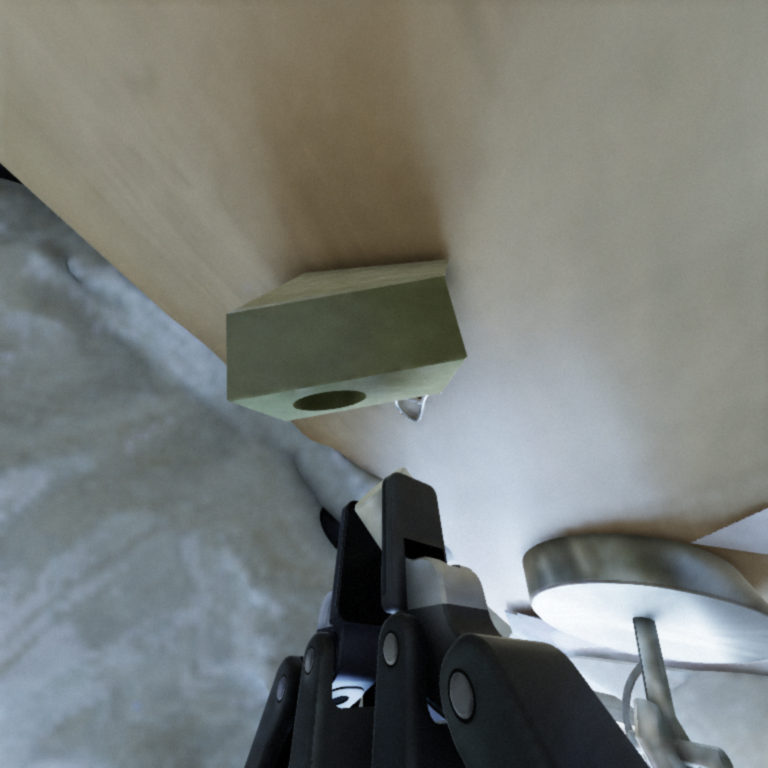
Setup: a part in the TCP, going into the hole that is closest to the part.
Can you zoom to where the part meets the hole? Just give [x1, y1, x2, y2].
[270, 330, 480, 540]
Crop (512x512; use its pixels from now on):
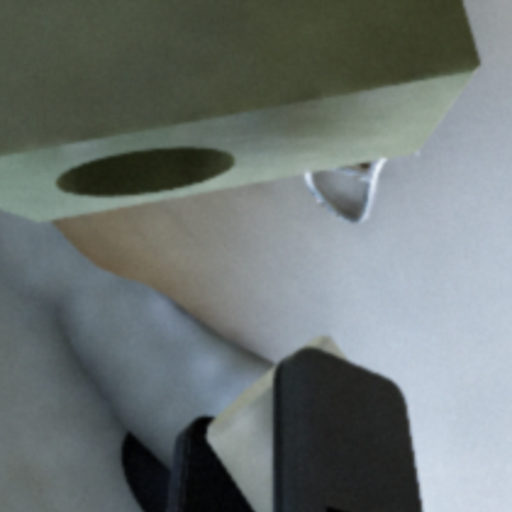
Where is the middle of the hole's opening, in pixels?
x=148, y=174
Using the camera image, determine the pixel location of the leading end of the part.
x=266, y=380
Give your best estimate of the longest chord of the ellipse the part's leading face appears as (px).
161 px
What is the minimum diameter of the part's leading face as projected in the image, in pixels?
14 px
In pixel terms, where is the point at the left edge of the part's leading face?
x=202, y=432
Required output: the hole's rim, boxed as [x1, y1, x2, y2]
[55, 147, 235, 196]
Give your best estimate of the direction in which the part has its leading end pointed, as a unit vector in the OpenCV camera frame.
[-0.60, -0.77, 0.20]
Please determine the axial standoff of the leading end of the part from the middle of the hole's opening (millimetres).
38.3 mm
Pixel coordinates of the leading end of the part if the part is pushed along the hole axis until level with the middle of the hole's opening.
x=231, y=161
